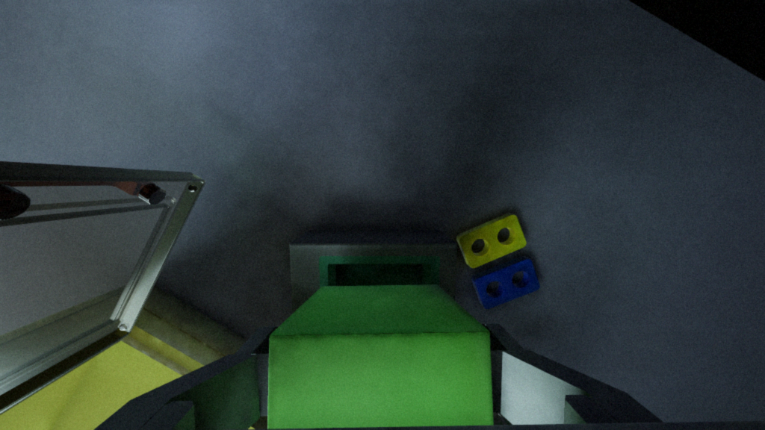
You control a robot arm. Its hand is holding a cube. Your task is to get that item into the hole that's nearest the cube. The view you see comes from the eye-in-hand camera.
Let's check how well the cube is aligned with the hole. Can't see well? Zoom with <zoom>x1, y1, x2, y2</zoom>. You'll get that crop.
<zoom>240, 150, 520, 430</zoom>
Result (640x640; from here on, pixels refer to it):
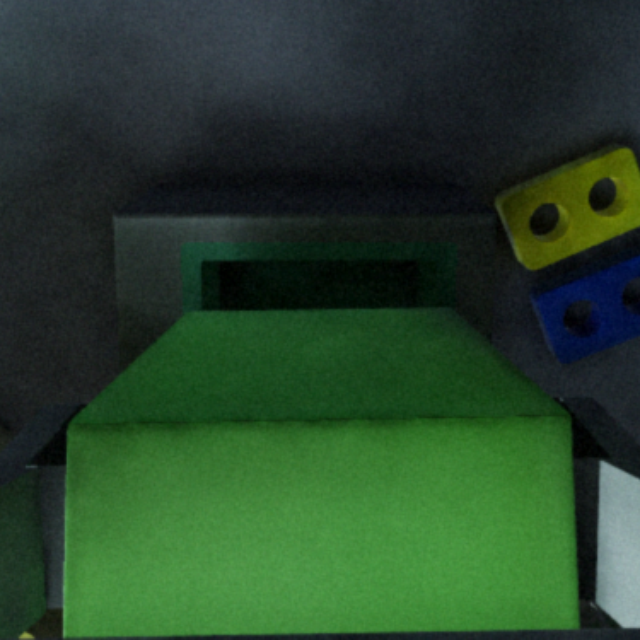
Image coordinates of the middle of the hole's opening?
(319, 363)
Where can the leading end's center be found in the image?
(320, 435)
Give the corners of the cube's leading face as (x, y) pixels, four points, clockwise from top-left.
(185, 310), (452, 306), (459, 563), (184, 569)
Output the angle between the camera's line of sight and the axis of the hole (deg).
28
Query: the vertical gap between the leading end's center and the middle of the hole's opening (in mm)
24.4
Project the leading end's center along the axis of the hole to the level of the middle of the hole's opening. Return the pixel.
(319, 377)
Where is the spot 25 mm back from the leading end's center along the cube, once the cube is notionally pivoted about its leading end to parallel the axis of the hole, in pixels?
(322, 524)
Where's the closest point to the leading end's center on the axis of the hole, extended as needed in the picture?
(320, 419)
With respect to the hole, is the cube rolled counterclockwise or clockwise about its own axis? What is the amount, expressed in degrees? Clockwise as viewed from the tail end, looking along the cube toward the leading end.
1° counterclockwise
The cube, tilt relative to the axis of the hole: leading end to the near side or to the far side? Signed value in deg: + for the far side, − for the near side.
+11
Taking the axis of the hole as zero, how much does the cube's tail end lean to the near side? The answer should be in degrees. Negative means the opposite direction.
+11
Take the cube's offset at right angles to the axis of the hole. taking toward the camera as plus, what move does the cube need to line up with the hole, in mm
+3.8 mm
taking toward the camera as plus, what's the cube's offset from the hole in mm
-3.8 mm
